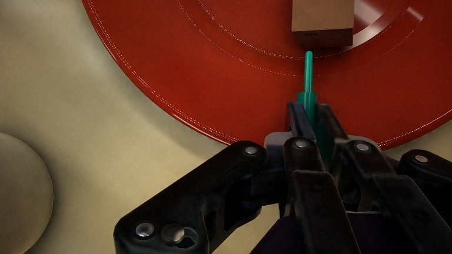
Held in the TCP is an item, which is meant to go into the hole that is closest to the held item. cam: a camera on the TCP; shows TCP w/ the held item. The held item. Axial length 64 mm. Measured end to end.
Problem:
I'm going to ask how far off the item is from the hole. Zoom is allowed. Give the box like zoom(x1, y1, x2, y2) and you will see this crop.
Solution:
zoom(250, 0, 360, 110)
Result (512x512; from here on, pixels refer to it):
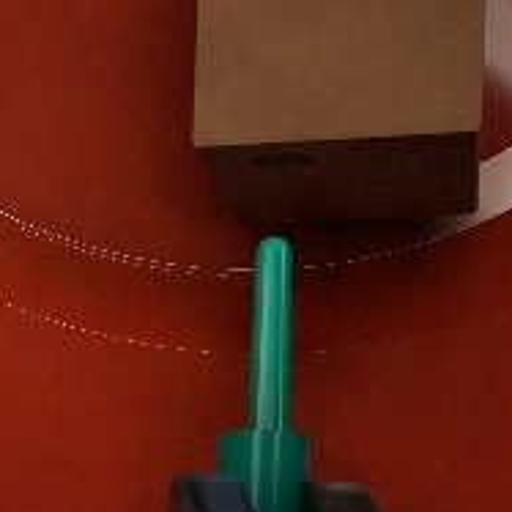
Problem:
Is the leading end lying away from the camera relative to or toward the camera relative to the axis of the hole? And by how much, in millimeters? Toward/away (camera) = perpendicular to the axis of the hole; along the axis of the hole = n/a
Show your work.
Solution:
Leading end at (274, 239), hole at (282, 160)
Gap along the axis ≈ 9.2 mm
Pushed straight in, it lands at (277, 154)
Its miss has a component of 5.9 px toward the camera
Scale that way ≈ 2.57 px/mm
Offset = 5.9 / 2.57 = 2.3 mm
=> Toward, 2.3 mm
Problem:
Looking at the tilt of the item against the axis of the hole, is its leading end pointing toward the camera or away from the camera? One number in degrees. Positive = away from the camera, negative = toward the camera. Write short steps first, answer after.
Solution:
If it were straight, the item would be seen about 77° from end-on
It's seen about 71° from end-on
Its back end leans 77 - 71 = 6° toward the camera, so its leading end points away from the camera
=> 6
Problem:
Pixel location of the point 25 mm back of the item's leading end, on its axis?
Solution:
(267, 467)
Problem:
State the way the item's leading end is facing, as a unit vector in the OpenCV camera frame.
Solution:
[0.05, -0.99, 0.11]
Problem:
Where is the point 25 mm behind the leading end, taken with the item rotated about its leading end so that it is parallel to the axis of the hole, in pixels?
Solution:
(264, 470)
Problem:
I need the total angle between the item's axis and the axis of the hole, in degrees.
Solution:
6°
